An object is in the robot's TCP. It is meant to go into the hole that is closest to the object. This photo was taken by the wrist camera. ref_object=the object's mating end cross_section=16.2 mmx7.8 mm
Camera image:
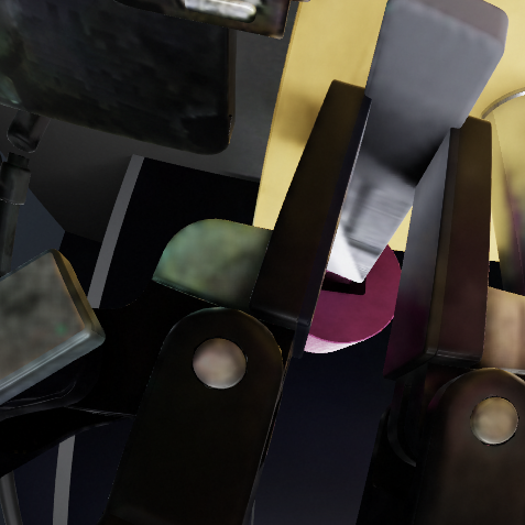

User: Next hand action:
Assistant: Tilt the object's tail end 7° right and 2° up in the image, pivoting on its leading end. Twist it 16° counterclockwise, as seen from its tail end. Move the object 1.2 mm left and 4.2 mm down in the image. Then guide it straight in.
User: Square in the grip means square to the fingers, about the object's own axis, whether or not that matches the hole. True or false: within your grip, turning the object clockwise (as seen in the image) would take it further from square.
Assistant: True
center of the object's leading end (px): (344, 267)
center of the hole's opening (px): (340, 278)
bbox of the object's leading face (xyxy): [321, 250, 367, 284]
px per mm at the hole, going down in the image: 2.6
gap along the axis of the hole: 1.0 mm
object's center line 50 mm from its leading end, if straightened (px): (388, 217)
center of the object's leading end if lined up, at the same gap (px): (341, 277)
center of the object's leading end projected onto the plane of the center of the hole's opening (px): (344, 267)
